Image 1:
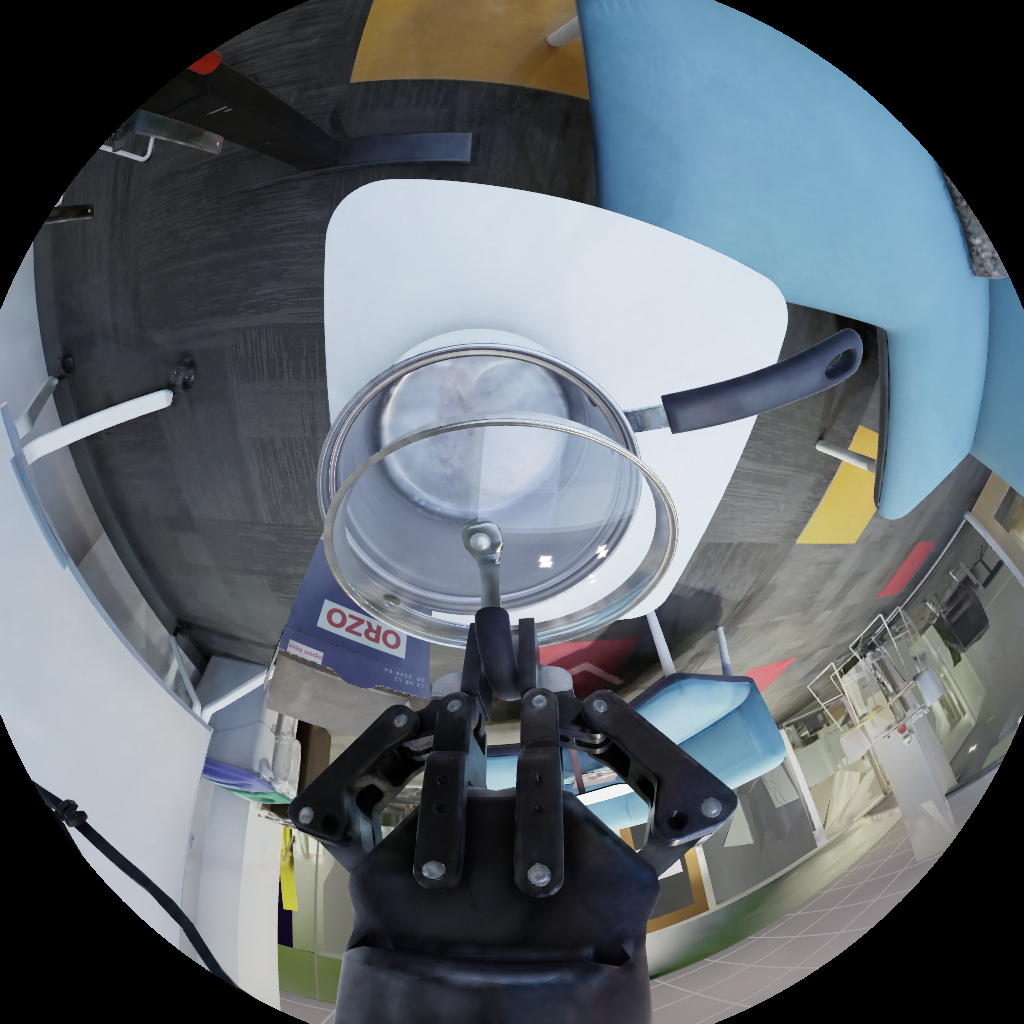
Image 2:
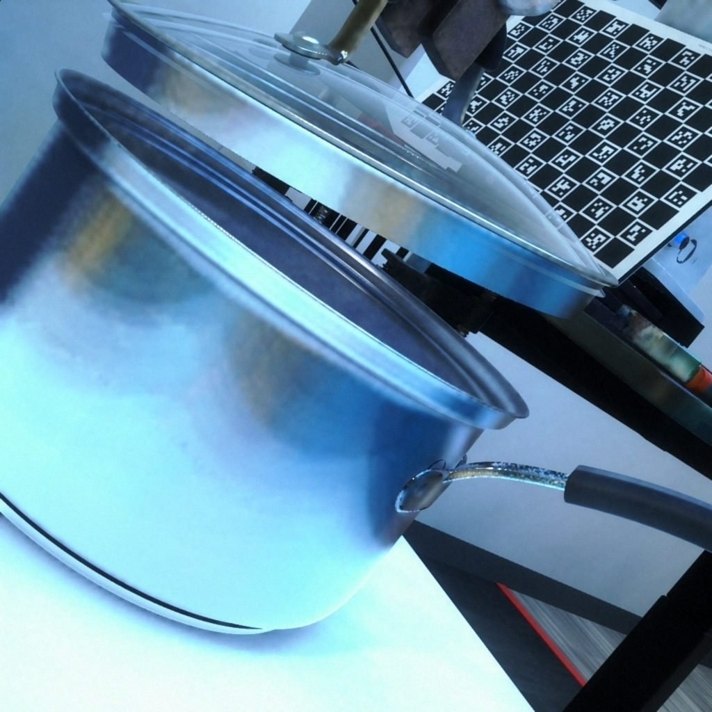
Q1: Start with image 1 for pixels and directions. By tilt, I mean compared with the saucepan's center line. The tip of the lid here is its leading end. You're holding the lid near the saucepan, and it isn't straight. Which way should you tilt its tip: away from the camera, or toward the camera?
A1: away
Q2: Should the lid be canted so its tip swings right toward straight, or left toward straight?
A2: Left
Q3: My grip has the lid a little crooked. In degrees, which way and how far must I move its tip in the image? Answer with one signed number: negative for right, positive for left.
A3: 3.0°
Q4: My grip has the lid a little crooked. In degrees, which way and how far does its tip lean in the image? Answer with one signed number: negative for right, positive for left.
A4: -3.0°
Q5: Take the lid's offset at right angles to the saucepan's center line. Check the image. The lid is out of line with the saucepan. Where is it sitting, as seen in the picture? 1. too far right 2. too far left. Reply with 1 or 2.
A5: 1
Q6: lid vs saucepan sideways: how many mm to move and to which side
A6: 8.7 mm, left
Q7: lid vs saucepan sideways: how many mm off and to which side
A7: 8.7 mm, right
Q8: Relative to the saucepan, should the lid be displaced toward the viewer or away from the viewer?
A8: Toward the viewer
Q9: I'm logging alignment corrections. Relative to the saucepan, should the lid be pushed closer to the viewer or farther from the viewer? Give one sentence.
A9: It should be pushed closer to the viewer.
